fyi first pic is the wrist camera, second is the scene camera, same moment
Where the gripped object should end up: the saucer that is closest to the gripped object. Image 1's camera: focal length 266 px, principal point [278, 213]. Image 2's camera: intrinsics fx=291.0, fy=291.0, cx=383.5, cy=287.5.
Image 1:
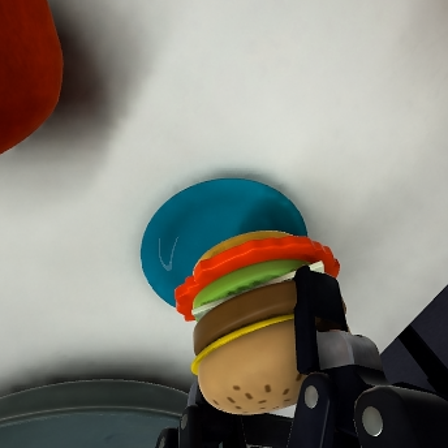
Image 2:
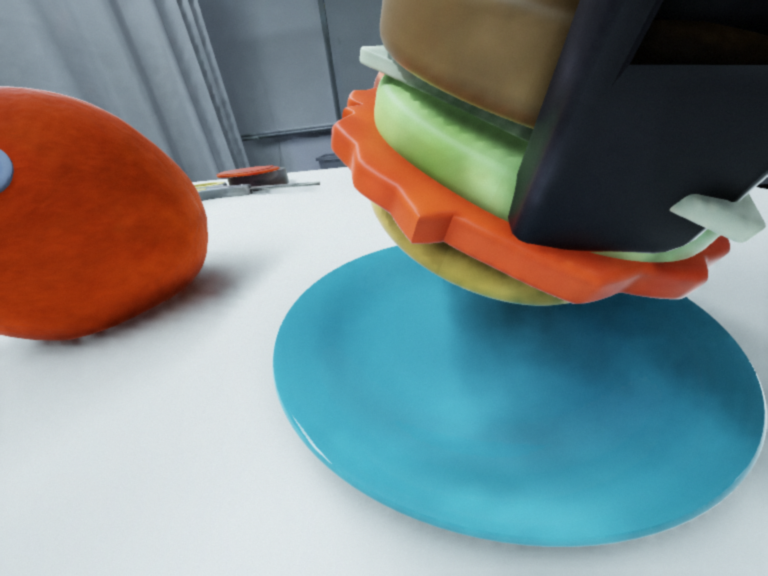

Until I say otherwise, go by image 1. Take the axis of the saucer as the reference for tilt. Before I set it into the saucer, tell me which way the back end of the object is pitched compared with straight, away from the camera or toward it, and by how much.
Away from the camera by 24°
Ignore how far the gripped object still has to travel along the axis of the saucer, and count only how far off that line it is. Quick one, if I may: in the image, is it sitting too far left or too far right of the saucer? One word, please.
right
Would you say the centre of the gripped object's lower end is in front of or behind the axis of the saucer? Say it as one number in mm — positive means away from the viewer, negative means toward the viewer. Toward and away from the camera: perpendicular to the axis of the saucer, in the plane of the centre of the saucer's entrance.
-5.1
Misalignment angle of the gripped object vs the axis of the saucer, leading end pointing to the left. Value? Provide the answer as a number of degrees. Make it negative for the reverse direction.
1
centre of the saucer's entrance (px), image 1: [230, 255]
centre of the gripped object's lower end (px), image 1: [251, 262]
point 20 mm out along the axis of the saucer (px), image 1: [232, 276]
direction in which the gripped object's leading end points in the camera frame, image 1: [-0.25, -0.74, 0.62]
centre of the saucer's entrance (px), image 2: [468, 301]
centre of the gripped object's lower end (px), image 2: [484, 218]
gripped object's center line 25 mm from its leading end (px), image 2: [536, 112]
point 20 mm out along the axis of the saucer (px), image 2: [471, 227]
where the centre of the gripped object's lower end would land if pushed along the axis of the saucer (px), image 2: [479, 280]
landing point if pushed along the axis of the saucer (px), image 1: [247, 245]
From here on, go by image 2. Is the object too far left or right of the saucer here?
right
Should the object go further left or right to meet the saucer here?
left
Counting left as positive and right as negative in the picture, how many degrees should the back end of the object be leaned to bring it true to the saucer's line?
19°
